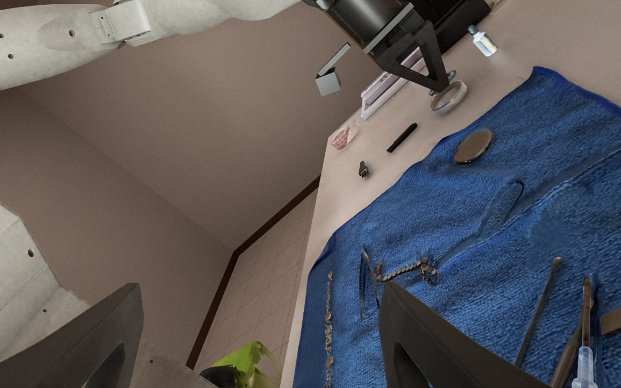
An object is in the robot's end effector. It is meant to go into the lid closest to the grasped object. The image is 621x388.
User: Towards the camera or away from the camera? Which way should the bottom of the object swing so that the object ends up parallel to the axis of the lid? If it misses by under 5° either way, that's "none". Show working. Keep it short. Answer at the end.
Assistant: If it were straight, the object would be seen about 71° from end-on
It's seen about 74° from end-on
Its top leans 74 - 71 = 3° away from the camera, so its bottom points towards the camera
=> none
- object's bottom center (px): (443, 84)
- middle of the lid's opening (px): (445, 95)
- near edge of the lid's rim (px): (449, 100)
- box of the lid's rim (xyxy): [430, 80, 460, 109]
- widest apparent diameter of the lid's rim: 40 px
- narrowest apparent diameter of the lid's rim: 13 px
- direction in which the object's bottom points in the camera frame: [0.75, 0.64, 0.17]
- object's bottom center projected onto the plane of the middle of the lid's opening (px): (450, 91)
